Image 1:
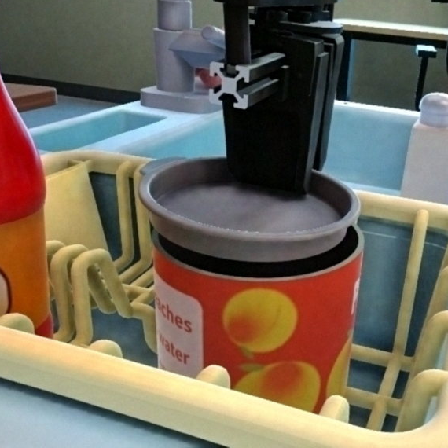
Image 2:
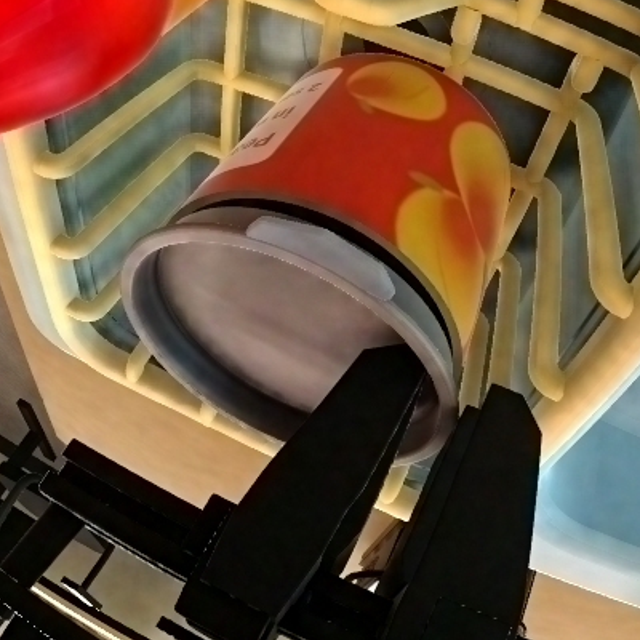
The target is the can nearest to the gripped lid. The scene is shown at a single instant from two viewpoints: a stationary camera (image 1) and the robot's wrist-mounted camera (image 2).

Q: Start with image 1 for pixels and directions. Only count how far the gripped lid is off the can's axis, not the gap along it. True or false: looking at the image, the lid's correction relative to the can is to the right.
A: True

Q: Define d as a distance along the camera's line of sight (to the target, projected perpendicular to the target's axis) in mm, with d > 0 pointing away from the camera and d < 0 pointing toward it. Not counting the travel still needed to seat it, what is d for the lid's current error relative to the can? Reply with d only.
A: 2

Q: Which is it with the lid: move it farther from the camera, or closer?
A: Move it closer to the camera, 2 mm.

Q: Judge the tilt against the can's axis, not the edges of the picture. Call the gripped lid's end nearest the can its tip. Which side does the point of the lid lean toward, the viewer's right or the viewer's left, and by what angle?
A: The viewer's left, 3.5°

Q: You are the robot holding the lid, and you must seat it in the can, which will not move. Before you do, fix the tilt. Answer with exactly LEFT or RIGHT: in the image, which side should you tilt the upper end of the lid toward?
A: LEFT
